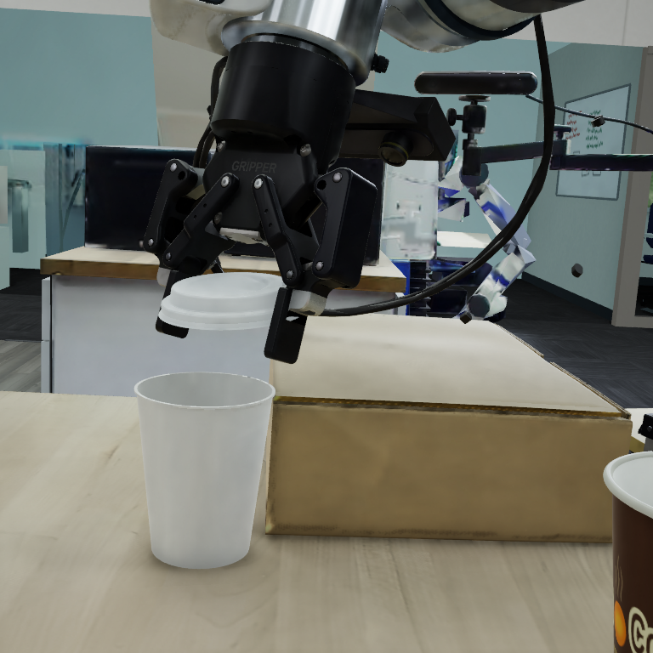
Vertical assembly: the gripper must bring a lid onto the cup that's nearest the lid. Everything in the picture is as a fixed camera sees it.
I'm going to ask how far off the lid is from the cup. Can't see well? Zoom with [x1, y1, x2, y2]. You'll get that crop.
[40, 200, 340, 500]
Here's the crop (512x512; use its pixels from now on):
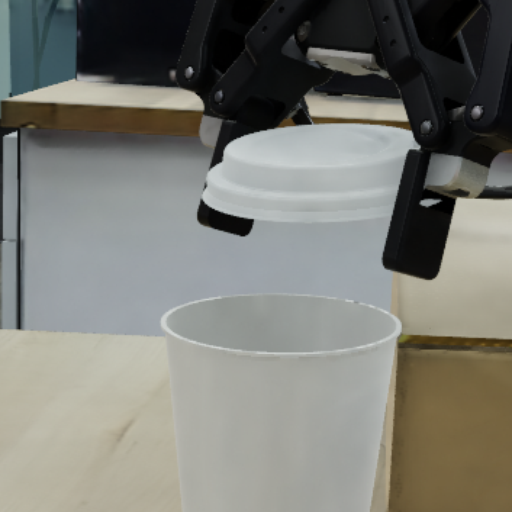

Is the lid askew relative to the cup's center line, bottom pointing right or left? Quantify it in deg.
right, 4°

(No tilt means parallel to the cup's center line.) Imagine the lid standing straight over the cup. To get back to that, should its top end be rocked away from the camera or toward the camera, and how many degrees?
Away from the camera, 5 degrees.

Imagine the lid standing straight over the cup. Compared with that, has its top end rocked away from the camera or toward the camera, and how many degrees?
Toward the camera, 5 degrees.

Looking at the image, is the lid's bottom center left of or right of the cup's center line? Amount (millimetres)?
right, 13.6 mm

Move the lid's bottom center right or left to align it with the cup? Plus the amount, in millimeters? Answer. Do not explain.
left, 13.6 mm

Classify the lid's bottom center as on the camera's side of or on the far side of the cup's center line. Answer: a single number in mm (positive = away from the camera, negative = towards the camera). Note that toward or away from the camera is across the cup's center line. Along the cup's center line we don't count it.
24.3

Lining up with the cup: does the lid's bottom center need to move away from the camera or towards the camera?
towards
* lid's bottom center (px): [328, 189]
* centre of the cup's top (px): [282, 321]
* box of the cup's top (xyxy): [159, 293, 401, 354]
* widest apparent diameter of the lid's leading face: 251 px
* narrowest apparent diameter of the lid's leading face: 61 px
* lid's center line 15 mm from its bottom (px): [327, 145]
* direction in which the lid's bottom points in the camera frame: [0.01, 0.96, 0.26]
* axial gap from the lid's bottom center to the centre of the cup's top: 39.4 mm
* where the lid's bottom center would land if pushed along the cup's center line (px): [324, 304]
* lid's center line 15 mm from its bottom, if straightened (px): [330, 144]
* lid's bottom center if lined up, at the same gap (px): [286, 200]
